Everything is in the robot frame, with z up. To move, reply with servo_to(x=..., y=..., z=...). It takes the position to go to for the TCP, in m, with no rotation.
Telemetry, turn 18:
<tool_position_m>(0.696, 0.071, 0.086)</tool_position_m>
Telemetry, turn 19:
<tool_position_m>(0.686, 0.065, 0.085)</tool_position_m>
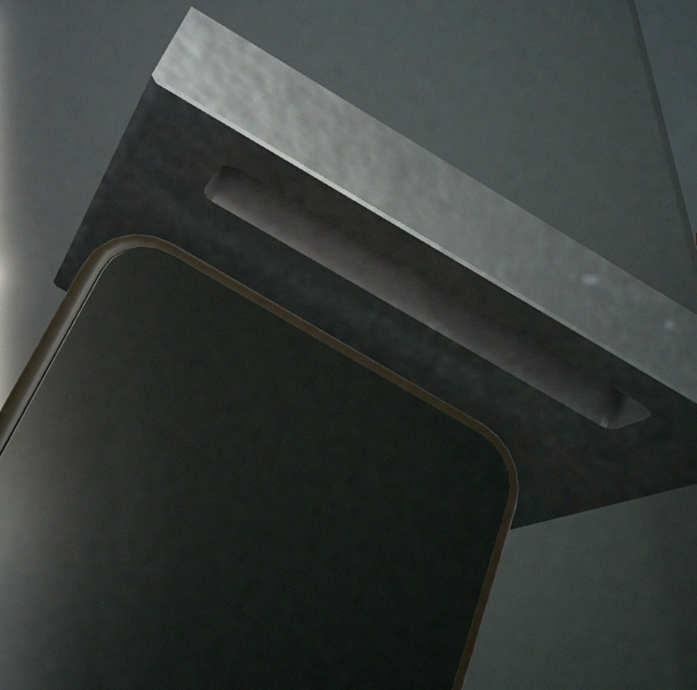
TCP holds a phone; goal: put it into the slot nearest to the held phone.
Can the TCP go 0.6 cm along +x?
servo_to(x=0.692, y=0.065, z=0.085)
